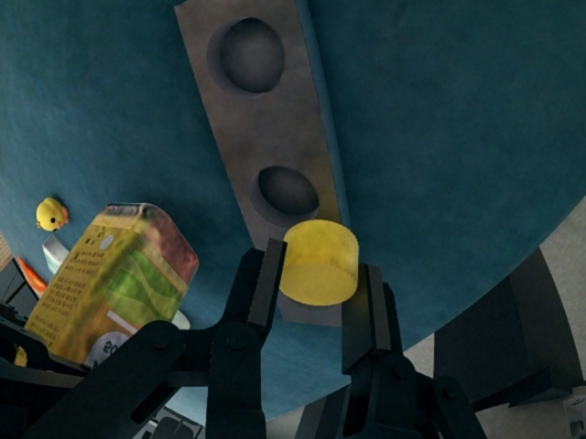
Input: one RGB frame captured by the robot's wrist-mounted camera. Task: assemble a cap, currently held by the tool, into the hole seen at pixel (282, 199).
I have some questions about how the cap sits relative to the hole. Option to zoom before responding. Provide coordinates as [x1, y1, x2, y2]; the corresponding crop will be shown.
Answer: [210, 70, 500, 360]
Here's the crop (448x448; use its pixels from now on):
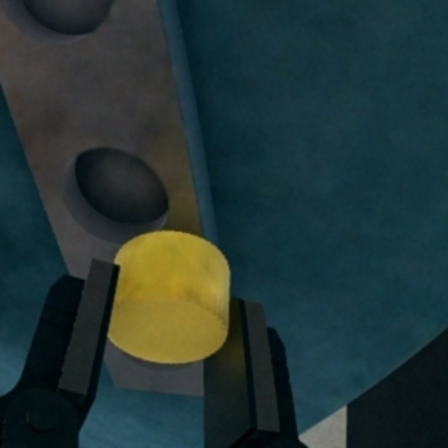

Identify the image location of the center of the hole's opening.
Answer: (112, 198)

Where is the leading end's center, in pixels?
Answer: (171, 271)

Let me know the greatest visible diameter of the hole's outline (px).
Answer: 114 px

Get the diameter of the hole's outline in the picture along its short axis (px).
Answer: 90 px

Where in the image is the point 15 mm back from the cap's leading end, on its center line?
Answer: (166, 319)

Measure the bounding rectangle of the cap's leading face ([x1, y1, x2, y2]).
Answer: [114, 229, 229, 305]

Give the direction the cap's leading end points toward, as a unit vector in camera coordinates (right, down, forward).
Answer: [0.15, -0.70, 0.70]

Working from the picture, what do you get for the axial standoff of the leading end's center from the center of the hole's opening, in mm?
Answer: 12.1 mm

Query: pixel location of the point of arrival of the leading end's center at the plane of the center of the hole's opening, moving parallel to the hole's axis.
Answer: (181, 243)

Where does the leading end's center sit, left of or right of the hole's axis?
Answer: right

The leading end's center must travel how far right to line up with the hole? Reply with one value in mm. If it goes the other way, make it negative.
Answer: -22.4

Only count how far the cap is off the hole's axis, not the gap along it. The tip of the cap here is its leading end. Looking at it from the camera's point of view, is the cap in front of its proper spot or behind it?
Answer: behind

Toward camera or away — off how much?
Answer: 3.9 mm away from the camera.

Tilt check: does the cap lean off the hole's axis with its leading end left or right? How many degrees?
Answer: left, 11 deg

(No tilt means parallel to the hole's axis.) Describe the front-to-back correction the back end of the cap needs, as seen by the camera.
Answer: Leaning toward the camera

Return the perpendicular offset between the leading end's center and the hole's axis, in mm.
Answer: 22.7 mm
